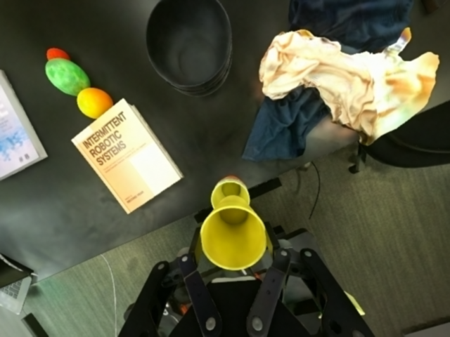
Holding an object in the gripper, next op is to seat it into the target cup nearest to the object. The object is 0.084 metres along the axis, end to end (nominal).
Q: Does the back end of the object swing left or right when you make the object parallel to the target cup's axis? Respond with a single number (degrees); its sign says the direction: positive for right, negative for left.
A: -0.3
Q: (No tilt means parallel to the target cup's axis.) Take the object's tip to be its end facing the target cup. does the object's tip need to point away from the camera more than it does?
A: no
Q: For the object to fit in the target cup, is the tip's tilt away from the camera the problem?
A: Yes
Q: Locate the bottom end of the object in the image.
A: (233, 210)
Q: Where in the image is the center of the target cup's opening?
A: (230, 199)
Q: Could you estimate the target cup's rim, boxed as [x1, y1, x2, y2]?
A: [212, 182, 248, 217]
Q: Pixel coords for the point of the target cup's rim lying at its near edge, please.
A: (230, 182)
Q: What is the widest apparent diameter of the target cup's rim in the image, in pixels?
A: 37 px
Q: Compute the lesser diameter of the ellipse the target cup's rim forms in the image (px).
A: 34 px
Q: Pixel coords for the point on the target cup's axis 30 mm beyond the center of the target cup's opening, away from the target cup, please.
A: (229, 205)
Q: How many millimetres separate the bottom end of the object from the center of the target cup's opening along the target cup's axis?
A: Can't tell exactly from this far: about 30 to 60 mm. A closer look would settle it.
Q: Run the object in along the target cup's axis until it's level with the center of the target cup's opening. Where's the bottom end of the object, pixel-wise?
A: (233, 202)
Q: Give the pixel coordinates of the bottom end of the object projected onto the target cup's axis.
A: (229, 207)
